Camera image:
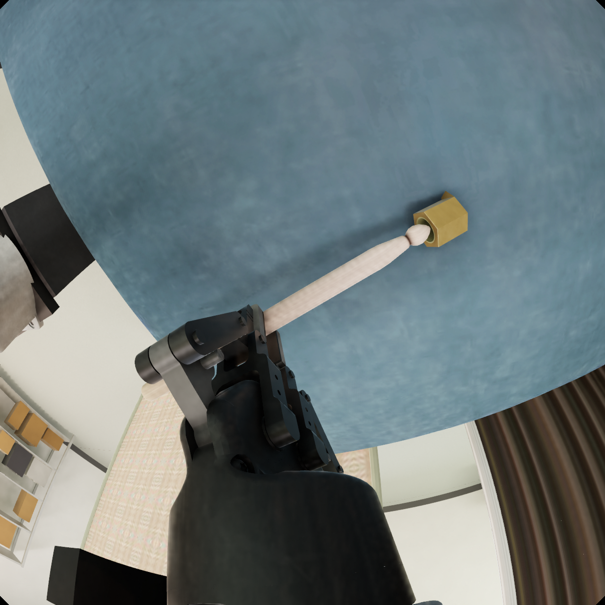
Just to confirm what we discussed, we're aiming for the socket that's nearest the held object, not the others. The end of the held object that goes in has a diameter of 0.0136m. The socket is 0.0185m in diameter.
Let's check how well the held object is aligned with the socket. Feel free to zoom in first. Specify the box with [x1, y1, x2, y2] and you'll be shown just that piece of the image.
[340, 170, 450, 280]
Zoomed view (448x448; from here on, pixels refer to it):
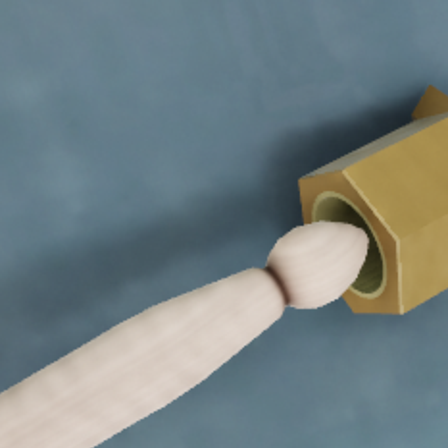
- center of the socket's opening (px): (348, 245)
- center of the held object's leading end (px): (365, 234)
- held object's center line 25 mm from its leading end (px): (249, 303)
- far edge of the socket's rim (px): (326, 257)
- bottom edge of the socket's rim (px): (373, 292)
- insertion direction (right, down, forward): [0.88, -0.48, 0.03]
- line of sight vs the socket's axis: 59.9 deg

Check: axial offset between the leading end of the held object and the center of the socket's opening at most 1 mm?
yes
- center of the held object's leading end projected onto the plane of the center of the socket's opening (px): (366, 233)

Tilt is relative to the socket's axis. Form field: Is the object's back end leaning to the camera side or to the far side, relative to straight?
The back end leans 5.9° to the far side.

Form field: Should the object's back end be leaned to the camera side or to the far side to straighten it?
The back end should be leaned 5.9° to the camera side.

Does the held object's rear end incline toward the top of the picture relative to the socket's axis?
no

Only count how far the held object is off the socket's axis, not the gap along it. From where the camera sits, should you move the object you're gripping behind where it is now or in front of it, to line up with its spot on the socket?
Behind

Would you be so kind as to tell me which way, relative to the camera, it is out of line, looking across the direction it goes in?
Toward the camera
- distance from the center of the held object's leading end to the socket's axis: 7.4 mm
